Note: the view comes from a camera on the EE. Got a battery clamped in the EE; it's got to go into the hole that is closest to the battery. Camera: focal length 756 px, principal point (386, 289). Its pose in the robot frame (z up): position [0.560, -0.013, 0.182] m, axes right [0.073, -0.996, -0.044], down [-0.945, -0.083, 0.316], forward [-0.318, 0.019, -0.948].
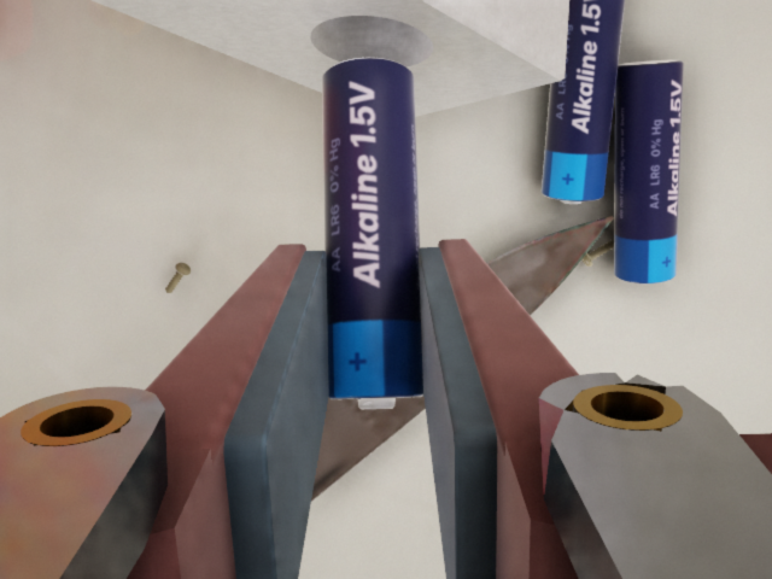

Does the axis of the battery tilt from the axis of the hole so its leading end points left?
Yes
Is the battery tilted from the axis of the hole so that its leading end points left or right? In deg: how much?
Left, 6 degrees
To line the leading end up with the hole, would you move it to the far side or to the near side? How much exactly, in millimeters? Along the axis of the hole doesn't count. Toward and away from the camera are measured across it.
Near side, 2 mm
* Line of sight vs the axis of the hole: 66 degrees
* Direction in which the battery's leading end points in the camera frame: [-0.03, -0.99, 0.14]
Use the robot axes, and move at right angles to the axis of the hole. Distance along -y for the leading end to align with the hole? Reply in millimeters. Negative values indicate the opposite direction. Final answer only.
0
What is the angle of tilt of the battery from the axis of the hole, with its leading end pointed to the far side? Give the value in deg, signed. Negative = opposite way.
3
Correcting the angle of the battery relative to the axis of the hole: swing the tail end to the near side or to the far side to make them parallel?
Far side
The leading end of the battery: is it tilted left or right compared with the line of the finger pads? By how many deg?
0 degrees
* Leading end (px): (367, 76)
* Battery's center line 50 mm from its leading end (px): (376, 406)
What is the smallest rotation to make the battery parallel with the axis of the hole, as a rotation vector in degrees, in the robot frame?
[-3, -2, -6]
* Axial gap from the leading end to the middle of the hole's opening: 4 mm
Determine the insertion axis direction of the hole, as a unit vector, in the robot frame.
[0.91, 0.00, -0.41]
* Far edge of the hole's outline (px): (369, 68)
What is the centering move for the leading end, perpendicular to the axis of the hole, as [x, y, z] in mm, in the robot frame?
[0.7, -0.3, 1.5]
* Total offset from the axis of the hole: 2 mm
